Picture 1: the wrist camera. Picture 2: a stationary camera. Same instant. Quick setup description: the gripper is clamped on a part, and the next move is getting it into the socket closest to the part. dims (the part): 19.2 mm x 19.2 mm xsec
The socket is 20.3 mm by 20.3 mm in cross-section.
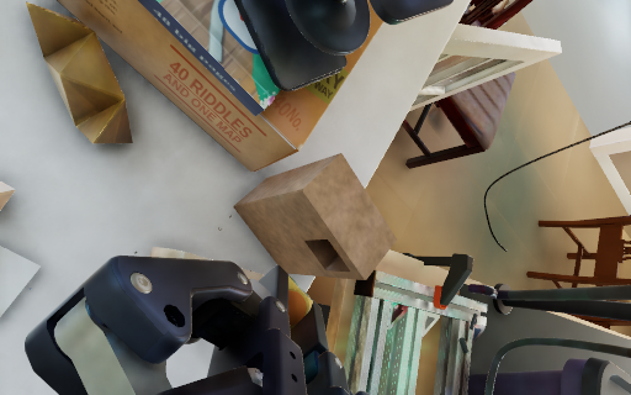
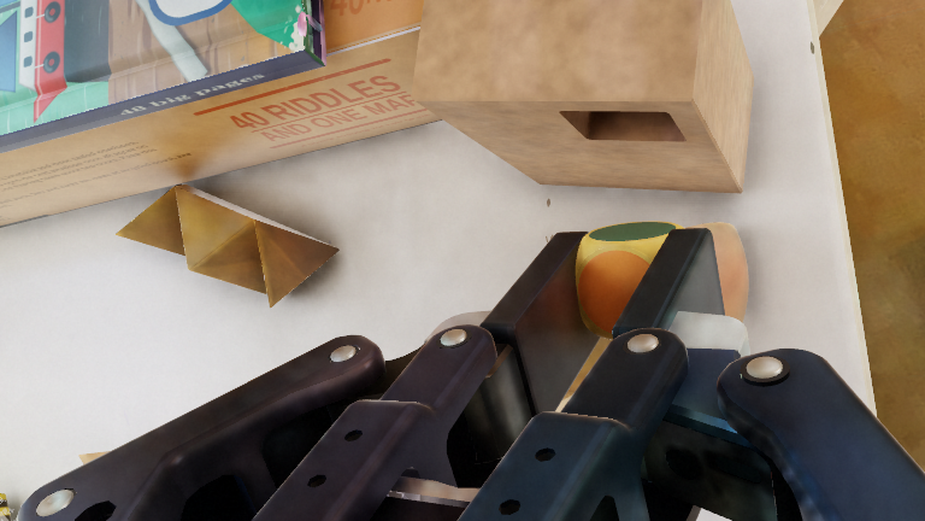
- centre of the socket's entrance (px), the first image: (326, 255)
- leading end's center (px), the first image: (299, 287)
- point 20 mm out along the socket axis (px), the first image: (300, 285)
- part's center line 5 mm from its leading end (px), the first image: (292, 294)
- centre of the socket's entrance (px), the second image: (624, 126)
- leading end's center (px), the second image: (632, 231)
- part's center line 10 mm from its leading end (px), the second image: (636, 281)
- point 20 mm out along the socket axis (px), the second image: (612, 230)
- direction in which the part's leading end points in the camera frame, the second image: [-0.13, -0.97, -0.22]
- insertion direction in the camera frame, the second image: [0.13, -0.99, 0.09]
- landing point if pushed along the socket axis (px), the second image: (642, 133)
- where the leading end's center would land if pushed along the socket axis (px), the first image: (323, 259)

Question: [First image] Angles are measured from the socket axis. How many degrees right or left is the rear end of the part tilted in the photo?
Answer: 4° left.

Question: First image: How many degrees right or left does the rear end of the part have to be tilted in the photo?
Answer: 4° right.

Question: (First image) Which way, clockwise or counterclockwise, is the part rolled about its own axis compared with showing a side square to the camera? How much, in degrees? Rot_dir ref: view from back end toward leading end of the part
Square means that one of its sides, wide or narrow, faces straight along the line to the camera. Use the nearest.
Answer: clockwise, 21°

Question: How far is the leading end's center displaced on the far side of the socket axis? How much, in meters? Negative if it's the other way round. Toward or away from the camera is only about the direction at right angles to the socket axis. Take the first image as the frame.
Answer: 0.0053

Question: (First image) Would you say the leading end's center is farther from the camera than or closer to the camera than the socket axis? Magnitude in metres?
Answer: farther, 0.0053 m

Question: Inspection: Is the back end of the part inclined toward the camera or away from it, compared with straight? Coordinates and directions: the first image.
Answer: The back end is inclined 23° away from the camera.

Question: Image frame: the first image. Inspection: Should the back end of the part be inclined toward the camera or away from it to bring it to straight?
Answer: The back end should be inclined 23° toward the camera.

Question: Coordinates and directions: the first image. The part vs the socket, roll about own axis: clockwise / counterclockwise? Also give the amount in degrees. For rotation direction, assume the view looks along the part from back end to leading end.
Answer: counterclockwise, 5°

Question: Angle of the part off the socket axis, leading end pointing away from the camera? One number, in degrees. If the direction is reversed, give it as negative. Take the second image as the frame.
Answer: -20

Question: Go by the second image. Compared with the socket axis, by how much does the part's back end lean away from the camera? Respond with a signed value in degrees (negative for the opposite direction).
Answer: 20
